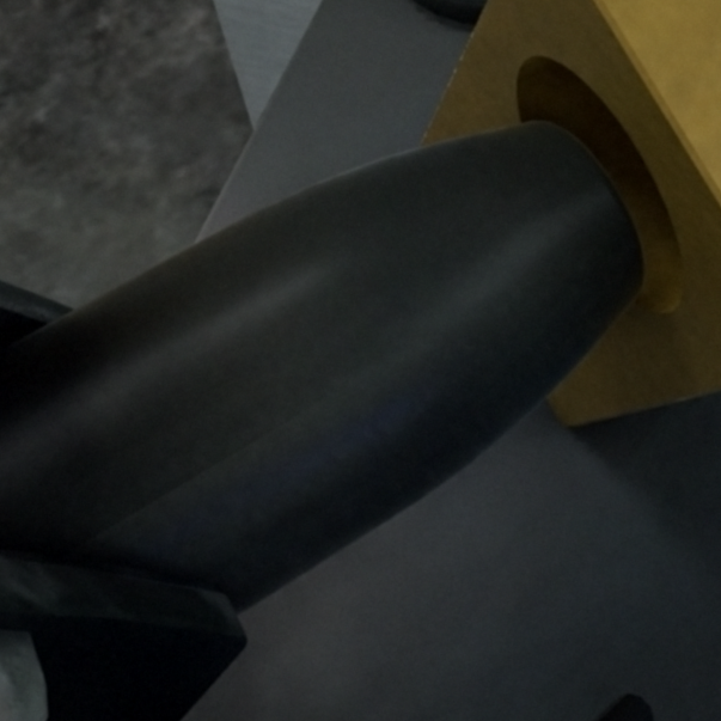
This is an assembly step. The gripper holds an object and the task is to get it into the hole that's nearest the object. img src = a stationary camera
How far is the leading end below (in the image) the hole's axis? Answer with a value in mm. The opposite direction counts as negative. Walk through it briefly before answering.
Leading end at [592, 204], hole at [594, 186]
Gap along the axis ≈ 0.9 mm
Pushed straight in, it lands at [597, 201]
Its miss has a component of 14.2 px down in the image
Scale that way ≈ 8.1 px/mm
Offset = 14.2 / 8.1 = 1.8 mm
Final answer: 1.8
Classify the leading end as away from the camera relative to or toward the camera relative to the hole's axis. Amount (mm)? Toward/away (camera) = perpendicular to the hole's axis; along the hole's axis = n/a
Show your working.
Leading end at [592, 204], hole at [594, 186]
Gap along the axis ≈ 0.9 mm
Pushed straight in, it lands at [597, 201]
Its miss has a component of 4.9 px away from the camera
Scale that way ≈ 2.74 px/mm
Offset = 4.9 / 2.74 = 1.8 mm
Final answer: Away, 1.8 mm
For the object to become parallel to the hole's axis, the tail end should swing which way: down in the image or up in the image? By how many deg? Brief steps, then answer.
Leading end at [592, 204]
50 mm back along its center line: [236, 414]
If it were straight, that would be at [232, 406]
The difference has a component of 8.3 px down in the image
At about 8.72 px/mm, that's 8.3 / 8.72 = 1.0 mm
Its tail end leans asin(1.0 / 50) = 1° that way, so its leading end points up in the image
Final answer: Up, 1°
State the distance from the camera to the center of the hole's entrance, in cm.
16.1 cm
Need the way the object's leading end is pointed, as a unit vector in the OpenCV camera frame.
[0.84, -0.48, 0.24]
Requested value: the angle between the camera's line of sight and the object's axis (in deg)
71°
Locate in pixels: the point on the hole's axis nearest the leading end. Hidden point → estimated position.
[589, 189]
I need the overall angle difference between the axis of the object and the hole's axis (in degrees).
1°
